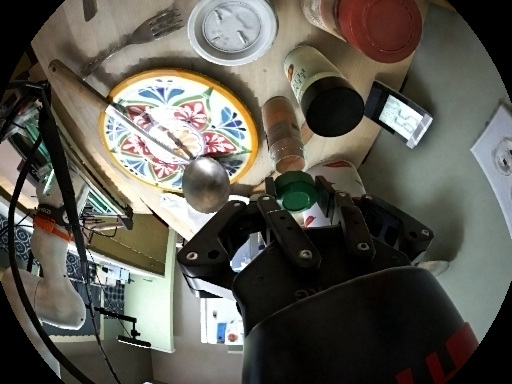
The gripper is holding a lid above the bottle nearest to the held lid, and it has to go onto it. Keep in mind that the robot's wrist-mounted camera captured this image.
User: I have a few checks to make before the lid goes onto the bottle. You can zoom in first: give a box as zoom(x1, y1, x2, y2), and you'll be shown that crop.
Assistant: zoom(250, 120, 350, 220)
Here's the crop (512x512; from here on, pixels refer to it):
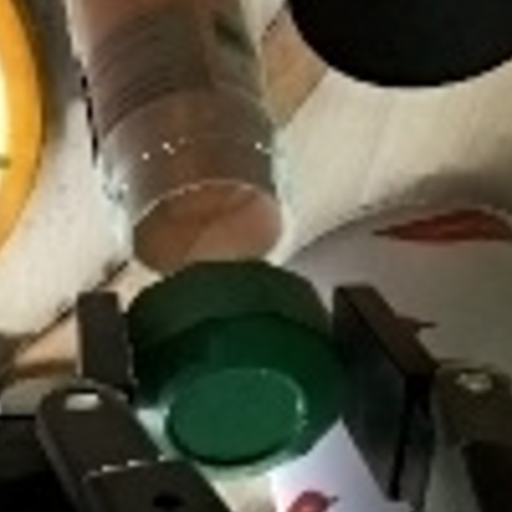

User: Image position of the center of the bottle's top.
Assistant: (209, 238)

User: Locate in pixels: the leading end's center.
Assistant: (220, 349)

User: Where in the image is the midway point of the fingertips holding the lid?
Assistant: (223, 338)

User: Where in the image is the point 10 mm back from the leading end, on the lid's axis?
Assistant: (230, 388)

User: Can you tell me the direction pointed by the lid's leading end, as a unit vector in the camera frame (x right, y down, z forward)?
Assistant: [-0.02, -0.68, 0.73]

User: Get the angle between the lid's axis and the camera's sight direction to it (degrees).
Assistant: 43°

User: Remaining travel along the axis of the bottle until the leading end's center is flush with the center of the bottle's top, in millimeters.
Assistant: 26 mm

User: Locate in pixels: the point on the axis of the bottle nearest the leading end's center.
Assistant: (230, 354)

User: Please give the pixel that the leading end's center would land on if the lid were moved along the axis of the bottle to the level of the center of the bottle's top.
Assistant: (199, 233)

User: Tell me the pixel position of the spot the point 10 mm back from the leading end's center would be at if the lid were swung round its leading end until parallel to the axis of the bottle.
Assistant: (229, 398)

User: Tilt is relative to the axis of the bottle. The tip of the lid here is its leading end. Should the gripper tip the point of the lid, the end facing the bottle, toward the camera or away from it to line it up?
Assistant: Toward the camera

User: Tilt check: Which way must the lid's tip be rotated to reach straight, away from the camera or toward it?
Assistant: The tip must be rotated 16° toward the camera.

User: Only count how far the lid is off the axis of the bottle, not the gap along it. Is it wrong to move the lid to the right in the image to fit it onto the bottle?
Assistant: No

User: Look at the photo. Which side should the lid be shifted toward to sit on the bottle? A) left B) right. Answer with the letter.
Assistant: B
